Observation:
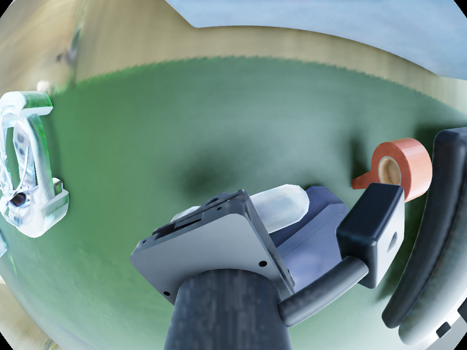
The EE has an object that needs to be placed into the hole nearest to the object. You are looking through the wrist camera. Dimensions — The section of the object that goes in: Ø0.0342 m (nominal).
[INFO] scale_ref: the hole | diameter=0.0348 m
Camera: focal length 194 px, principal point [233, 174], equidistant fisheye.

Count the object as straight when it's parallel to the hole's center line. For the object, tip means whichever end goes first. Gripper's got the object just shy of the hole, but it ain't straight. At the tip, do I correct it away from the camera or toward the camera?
Away
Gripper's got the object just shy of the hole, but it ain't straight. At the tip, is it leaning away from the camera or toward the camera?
Toward
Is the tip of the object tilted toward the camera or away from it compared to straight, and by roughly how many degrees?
Toward the camera, 10°
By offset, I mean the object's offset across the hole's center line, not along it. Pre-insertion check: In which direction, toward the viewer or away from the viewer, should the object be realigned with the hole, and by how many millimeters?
Away from the viewer, 5 mm
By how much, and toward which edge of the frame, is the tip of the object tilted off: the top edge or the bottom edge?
8° toward the top edge
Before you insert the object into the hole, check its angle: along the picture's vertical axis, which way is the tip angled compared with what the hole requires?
Up
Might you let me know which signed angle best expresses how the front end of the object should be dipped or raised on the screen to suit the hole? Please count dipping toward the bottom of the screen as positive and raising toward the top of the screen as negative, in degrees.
+8°
